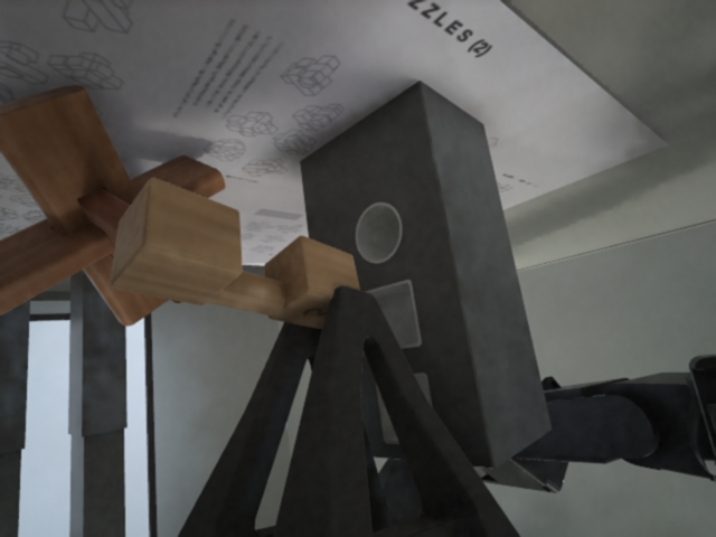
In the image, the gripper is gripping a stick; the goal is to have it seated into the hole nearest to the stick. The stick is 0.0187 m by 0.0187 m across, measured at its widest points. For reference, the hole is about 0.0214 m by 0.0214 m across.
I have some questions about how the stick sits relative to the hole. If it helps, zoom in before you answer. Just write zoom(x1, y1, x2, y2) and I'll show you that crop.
zoom(100, 150, 460, 510)
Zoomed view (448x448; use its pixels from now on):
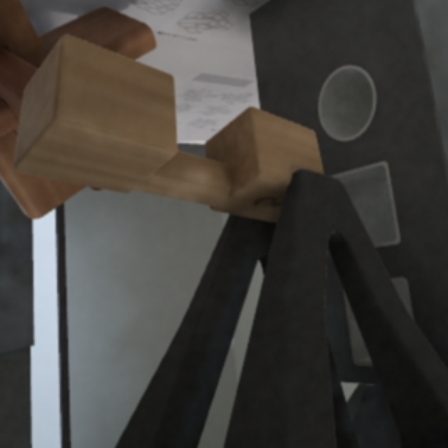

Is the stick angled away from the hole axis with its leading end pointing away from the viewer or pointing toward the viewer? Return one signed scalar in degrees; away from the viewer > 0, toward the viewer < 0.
-1

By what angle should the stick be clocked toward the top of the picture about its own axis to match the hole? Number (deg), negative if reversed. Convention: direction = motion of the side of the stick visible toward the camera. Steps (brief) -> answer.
Across its leading end, its midline runs from (292, 146) to (303, 210)
Matched to the hole, that would run from (298, 143) to (297, 213)
So it's rolled about 15° toward the top of the picture
Final answer: -15

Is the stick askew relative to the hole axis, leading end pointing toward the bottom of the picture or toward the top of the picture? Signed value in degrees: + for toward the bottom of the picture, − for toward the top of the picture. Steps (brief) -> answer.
Leading end at (297, 177)
50 mm back along its center line: (105, 121)
If it were straight, that would be at (100, 173)
The difference has a component of 52.2 px toward the top of the picture
At about 5.37 px/mm, that's 52.2 / 5.37 = 9.7 mm
Its rear end leans asin(9.7 / 50) = 11° that way, so its leading end points toward the bottom of the picture
Final answer: +11

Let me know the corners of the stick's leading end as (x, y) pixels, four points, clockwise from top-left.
(269, 162), (316, 129), (330, 195), (278, 225)

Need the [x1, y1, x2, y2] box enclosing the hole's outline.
[330, 164, 397, 248]

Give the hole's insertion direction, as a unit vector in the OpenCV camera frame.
[0.69, 0.06, 0.72]

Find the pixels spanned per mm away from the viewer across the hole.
2.6

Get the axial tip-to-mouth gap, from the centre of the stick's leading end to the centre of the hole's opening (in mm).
27.1 mm

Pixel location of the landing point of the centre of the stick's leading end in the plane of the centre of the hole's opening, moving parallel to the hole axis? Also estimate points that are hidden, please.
(364, 178)
